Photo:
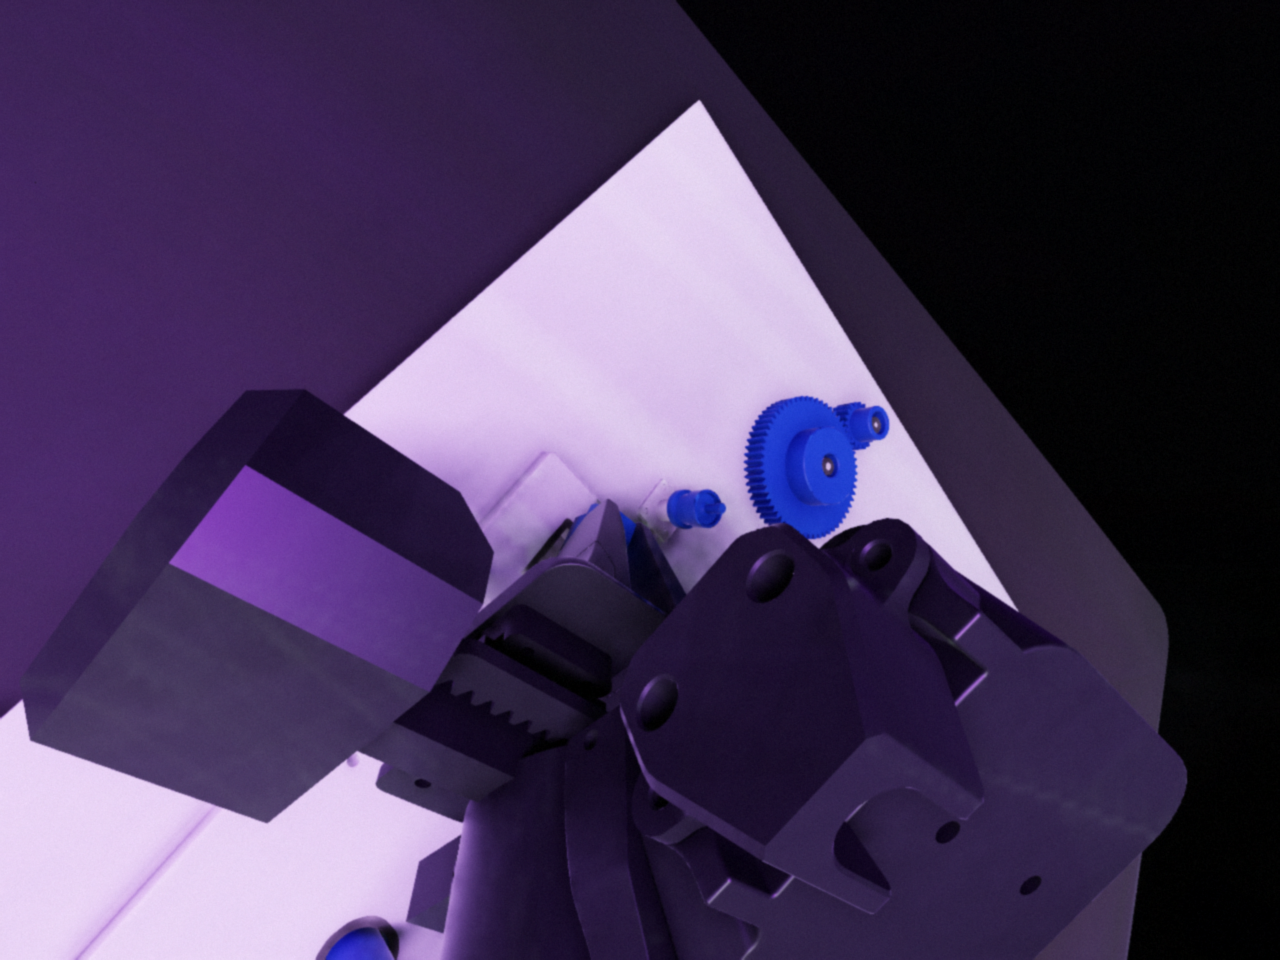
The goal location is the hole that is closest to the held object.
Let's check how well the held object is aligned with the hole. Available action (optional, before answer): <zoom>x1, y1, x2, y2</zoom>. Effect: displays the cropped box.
<zoom>470, 450, 620, 600</zoom>
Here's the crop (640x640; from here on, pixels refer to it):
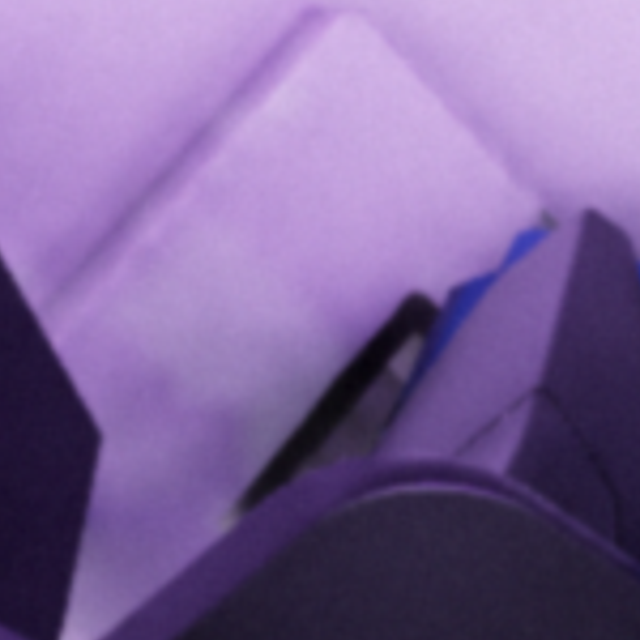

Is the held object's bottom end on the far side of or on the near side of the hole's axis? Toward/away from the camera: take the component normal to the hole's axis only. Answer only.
far side

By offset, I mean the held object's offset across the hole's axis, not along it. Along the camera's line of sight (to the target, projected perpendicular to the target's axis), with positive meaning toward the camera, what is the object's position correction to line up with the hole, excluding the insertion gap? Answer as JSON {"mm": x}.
{"mm": 2.2}

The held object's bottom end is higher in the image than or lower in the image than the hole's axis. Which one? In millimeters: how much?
higher, 3.8 mm

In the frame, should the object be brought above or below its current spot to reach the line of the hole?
Below

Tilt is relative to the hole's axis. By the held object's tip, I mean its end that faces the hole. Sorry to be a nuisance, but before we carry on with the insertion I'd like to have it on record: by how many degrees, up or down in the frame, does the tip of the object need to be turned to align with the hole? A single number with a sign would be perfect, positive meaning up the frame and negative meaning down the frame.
+11.0°

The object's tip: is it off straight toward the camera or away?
Toward, by 4.1°.

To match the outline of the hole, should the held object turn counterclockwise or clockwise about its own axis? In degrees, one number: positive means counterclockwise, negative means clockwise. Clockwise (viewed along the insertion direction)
-8.7

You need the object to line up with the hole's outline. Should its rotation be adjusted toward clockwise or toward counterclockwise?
It should be adjusted toward clockwise.

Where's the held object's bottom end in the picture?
(436, 407)

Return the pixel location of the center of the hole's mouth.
(372, 454)

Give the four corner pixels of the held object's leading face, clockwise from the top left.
(451, 285), (514, 333), (422, 533), (355, 486)

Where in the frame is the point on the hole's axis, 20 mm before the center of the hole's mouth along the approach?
(505, 463)

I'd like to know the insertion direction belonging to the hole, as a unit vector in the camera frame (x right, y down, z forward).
[-0.57, 0.06, 0.82]

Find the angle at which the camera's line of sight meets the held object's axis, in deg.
35.1°

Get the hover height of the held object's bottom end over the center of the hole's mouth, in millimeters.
5.7 mm

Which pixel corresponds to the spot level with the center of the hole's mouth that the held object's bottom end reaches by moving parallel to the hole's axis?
(400, 406)

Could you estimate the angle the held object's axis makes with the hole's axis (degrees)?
11.7°
